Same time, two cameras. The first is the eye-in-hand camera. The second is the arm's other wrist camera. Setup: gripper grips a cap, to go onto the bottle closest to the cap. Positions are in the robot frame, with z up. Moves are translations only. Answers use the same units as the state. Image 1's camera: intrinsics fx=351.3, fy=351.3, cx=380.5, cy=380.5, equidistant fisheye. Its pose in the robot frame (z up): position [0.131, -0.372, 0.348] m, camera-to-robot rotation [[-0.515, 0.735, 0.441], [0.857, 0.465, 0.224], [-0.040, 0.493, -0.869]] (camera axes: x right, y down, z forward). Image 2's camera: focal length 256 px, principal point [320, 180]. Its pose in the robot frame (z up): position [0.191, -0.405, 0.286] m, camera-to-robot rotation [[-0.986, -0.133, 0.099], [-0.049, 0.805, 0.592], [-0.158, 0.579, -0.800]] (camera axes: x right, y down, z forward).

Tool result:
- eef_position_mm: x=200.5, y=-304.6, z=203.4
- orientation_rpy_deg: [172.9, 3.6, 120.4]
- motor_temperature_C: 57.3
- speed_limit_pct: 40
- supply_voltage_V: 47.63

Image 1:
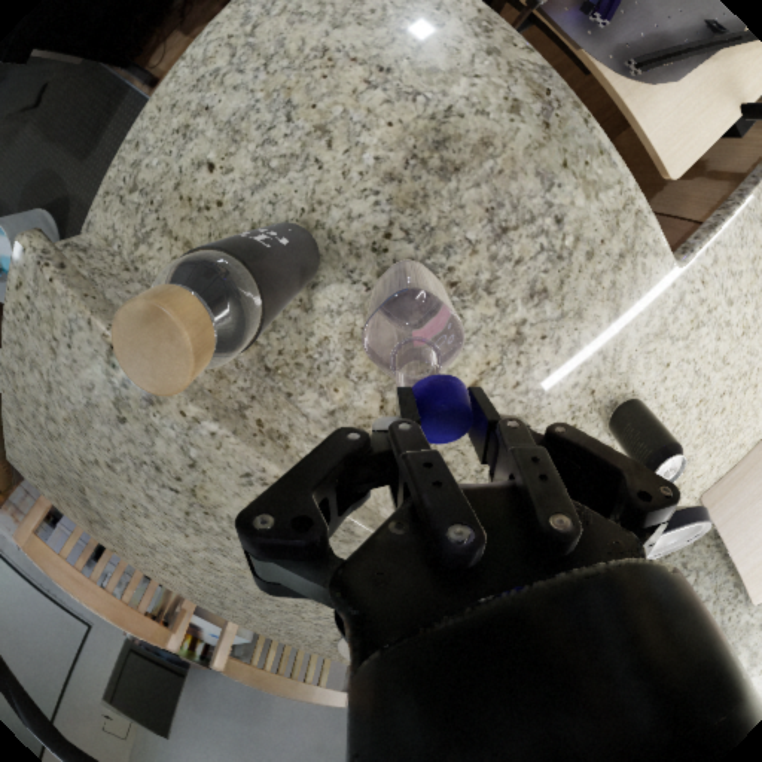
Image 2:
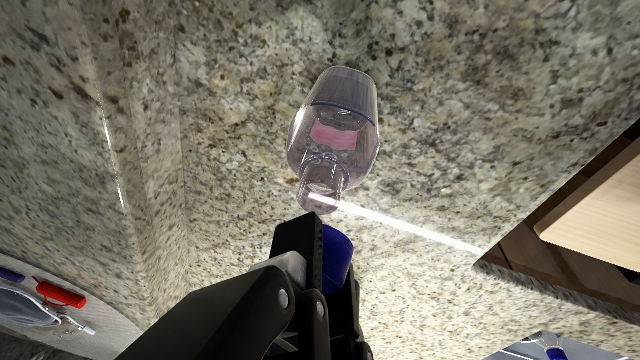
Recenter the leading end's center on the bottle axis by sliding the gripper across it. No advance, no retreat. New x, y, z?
x=207.9, y=-309.8, z=203.4
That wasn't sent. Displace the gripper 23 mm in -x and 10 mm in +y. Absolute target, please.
x=177.5, y=-294.6, z=203.4
